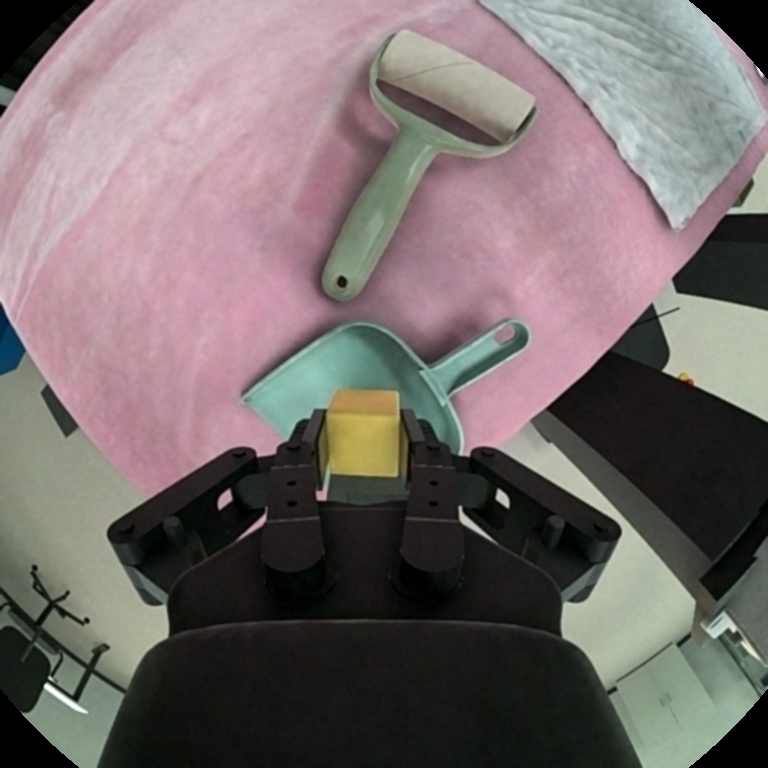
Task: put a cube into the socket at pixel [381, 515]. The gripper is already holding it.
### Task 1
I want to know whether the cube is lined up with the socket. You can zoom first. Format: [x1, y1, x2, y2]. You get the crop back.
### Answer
[240, 330, 470, 560]
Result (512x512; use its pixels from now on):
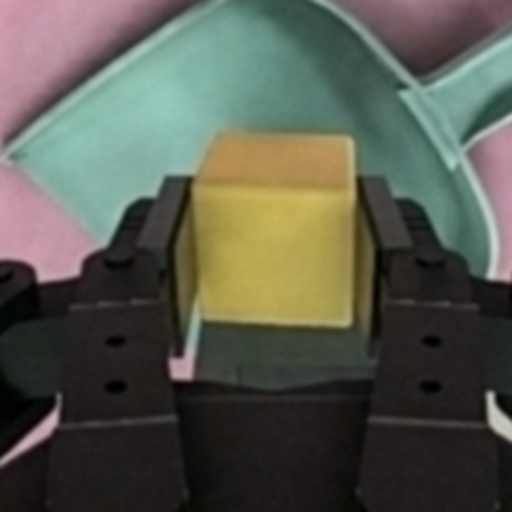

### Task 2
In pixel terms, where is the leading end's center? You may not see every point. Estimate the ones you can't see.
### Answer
[280, 287]

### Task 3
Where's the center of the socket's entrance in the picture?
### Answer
[314, 412]

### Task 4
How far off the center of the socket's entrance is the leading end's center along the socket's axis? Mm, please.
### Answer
19.2 mm

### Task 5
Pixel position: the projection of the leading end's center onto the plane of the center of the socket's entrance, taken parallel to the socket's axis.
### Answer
[280, 356]

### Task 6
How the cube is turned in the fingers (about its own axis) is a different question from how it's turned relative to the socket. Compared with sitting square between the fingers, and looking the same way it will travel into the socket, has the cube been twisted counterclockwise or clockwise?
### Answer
clockwise

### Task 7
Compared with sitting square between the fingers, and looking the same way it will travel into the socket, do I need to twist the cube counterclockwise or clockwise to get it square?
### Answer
counterclockwise

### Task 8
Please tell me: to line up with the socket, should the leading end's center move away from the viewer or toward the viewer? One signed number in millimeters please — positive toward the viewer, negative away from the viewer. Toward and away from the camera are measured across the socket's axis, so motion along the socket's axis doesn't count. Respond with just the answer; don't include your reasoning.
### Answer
20.9

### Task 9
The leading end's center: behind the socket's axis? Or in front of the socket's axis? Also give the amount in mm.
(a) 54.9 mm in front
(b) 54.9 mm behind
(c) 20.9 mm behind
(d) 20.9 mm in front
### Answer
c

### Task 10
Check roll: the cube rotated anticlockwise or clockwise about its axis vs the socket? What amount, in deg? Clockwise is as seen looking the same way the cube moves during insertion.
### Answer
clockwise, 5 degrees
